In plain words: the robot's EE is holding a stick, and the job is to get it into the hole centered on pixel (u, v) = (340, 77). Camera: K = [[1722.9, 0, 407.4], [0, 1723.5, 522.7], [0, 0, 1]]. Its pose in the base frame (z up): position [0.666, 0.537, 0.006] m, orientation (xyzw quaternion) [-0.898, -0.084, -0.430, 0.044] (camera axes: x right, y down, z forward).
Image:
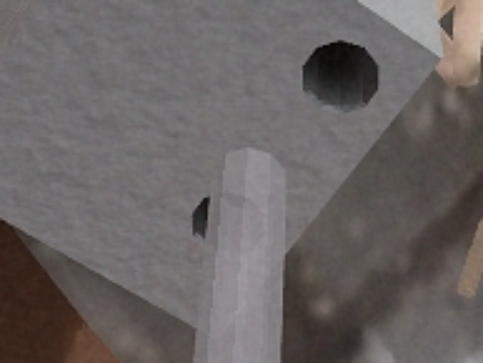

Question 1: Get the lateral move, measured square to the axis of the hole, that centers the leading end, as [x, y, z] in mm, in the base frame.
[4.1, 3.0, 7.8]
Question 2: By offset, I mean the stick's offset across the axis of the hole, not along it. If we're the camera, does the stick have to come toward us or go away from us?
toward us
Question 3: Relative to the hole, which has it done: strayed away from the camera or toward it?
away
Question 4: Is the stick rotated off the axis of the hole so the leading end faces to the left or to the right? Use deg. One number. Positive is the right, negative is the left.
1
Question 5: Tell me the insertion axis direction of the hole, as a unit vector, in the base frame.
[0.43, 0.75, -0.51]
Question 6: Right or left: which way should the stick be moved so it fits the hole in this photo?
right
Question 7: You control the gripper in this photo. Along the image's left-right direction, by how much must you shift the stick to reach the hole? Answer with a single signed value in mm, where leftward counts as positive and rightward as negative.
-8.9 mm
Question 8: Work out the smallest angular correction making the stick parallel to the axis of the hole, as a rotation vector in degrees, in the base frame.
[-1, 1, 0]
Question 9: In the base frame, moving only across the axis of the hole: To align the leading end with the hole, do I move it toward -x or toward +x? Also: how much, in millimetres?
+x, 4.1 mm
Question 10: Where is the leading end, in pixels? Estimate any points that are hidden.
(249, 179)
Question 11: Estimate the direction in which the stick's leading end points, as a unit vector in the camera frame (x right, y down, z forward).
[-0.04, -0.65, 0.76]
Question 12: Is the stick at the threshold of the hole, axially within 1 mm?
No
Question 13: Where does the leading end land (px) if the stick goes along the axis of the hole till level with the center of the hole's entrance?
(252, 103)
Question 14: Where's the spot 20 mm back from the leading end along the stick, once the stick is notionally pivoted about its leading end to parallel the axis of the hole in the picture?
(245, 296)
